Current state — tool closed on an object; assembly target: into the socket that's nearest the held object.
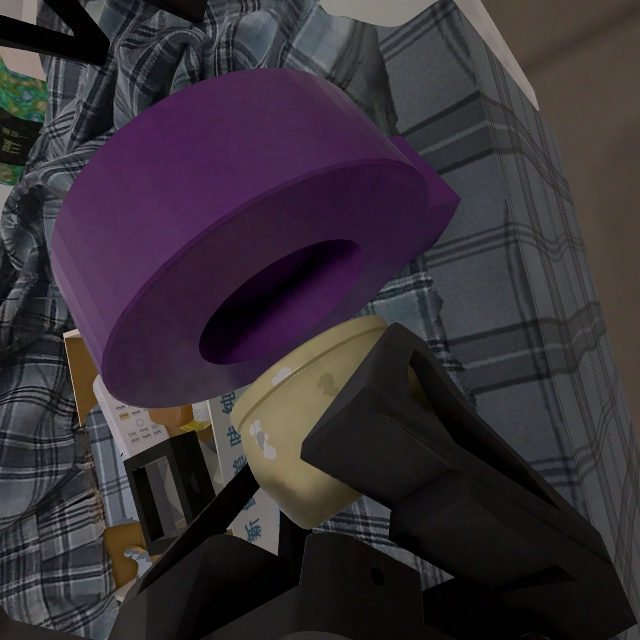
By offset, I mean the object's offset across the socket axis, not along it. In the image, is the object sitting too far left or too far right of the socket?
Left

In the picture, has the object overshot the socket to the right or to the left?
It has overshot to the left.

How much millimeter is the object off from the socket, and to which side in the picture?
6.7 mm to the left
